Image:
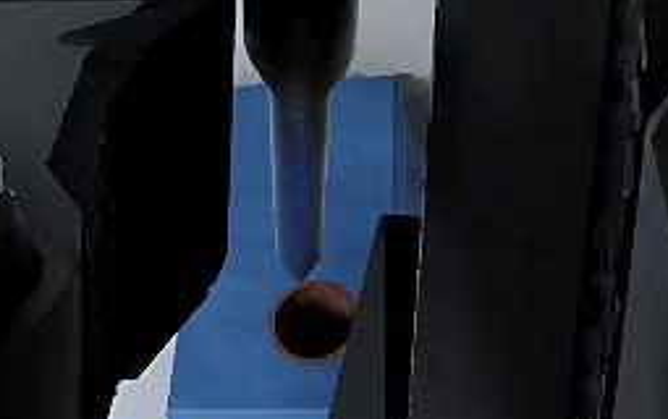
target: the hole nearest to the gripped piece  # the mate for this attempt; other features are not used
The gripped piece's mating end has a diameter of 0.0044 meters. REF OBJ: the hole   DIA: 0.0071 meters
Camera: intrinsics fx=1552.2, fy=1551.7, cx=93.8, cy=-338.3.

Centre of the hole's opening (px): (313, 321)
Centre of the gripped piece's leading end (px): (298, 273)
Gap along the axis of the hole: 7.1 mm
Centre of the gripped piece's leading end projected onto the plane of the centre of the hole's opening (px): (316, 321)
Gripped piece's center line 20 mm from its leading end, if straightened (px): (242, 119)
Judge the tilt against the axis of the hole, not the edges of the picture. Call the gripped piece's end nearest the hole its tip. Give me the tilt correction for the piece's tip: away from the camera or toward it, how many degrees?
Toward the camera, 9°
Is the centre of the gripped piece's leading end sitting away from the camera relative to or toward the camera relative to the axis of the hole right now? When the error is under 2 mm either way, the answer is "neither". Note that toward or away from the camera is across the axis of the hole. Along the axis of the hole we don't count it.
neither
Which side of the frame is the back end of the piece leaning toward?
Right
